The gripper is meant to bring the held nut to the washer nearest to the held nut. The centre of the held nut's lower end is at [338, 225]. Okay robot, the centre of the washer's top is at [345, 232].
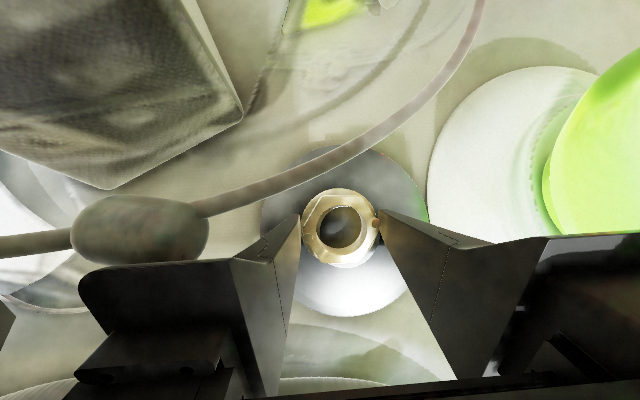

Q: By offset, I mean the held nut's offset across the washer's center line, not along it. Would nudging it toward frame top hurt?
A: Yes
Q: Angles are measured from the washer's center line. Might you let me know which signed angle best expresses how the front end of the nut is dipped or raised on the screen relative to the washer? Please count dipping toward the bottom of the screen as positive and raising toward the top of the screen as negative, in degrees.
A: -10°
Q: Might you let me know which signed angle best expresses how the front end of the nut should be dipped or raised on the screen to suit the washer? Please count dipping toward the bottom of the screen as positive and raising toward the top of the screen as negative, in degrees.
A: +10°
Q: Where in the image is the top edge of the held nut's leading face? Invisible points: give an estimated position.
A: [339, 188]
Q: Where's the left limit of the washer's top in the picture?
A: [309, 232]
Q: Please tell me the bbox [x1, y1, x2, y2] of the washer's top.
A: [309, 197, 380, 268]
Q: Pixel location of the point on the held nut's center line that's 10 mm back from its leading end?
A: [341, 229]
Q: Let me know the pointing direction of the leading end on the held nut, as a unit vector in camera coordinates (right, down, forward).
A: [-0.05, -0.09, 0.99]
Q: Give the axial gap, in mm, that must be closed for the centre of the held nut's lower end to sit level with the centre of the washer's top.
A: Unclear when looking along the axis: roughly 0 to 9 mm. A side view would help.
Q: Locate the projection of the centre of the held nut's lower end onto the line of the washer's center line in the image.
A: [346, 232]
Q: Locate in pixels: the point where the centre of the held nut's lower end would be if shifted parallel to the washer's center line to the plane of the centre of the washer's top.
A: [337, 225]
